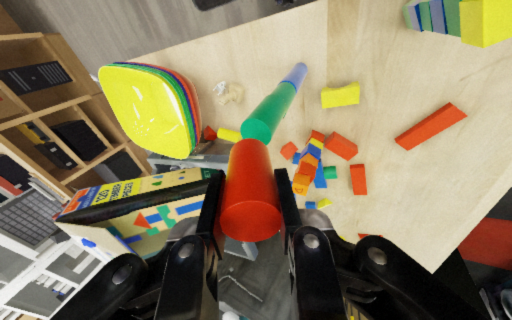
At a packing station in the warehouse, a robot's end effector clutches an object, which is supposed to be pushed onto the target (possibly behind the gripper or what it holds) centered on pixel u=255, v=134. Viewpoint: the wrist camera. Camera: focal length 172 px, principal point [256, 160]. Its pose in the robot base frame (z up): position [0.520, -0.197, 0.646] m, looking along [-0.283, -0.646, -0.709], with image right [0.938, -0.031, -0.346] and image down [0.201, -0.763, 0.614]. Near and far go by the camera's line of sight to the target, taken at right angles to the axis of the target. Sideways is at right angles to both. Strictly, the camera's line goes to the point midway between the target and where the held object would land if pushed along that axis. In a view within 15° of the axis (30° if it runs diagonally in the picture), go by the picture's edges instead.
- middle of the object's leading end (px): [249, 155]
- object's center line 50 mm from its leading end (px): [250, 207]
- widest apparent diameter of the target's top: 34 px
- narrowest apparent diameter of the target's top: 26 px
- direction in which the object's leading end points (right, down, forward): [-0.04, -0.55, 0.84]
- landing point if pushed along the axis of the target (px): [262, 135]
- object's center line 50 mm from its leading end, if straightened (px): [215, 210]
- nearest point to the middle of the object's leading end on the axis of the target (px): [241, 153]
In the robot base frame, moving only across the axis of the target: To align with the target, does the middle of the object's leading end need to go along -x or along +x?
-x
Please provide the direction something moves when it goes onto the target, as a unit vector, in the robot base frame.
[0.00, 0.00, -1.00]
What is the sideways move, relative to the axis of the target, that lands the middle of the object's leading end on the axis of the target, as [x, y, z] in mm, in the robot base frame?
[-6.7, 0.1, 0.0]
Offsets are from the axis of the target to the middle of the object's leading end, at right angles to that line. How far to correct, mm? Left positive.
6 mm
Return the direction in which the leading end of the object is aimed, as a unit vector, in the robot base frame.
[-0.39, -0.12, -0.91]
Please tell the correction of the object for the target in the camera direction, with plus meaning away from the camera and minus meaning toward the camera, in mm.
+3 mm
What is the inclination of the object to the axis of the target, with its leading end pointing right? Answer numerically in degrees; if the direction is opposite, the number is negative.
-16
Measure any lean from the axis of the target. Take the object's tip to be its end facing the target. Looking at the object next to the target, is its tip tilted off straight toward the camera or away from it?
Its tip is tilted off away from the camera.
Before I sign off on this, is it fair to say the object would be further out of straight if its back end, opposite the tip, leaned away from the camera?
No
